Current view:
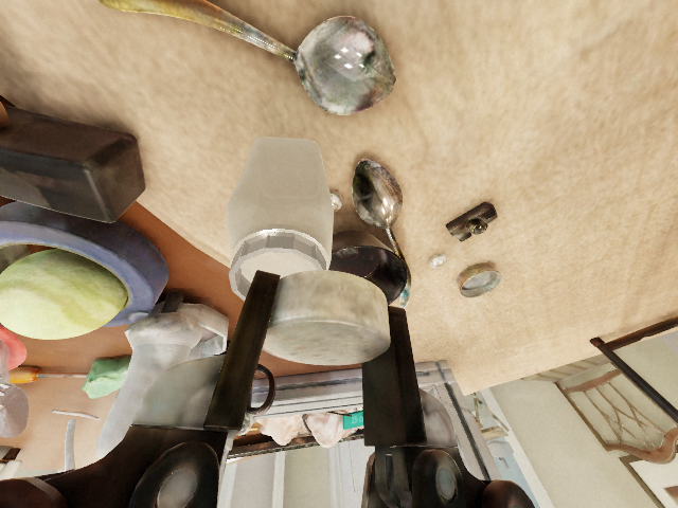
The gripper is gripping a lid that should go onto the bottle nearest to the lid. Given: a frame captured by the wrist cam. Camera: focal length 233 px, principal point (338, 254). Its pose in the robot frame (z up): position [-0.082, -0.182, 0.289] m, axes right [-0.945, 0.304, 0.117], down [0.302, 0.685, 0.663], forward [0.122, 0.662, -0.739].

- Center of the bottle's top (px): (280, 283)
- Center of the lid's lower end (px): (326, 301)
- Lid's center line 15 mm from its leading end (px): (323, 345)
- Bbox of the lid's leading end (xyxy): [267, 268, 386, 324]
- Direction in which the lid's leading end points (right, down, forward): [0.04, -0.77, 0.63]
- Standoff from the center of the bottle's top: 9.6 mm

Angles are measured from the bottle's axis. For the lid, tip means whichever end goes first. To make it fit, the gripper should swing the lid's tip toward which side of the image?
Left

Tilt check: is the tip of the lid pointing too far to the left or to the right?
right

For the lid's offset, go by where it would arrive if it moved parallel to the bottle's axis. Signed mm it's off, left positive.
-16.6 mm

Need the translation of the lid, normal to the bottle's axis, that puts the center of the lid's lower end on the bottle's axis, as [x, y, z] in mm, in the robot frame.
[15.6, -5.9, 0.0]

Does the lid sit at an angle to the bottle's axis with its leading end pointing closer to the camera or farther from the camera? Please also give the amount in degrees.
Closer, 9.6°

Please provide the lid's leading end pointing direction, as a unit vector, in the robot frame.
[-0.20, -0.09, -0.98]

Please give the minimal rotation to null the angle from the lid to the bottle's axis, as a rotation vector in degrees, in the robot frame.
[5, -11, 0]

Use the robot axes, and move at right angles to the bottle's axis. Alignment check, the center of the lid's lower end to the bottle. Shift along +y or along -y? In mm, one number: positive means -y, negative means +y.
+5.9
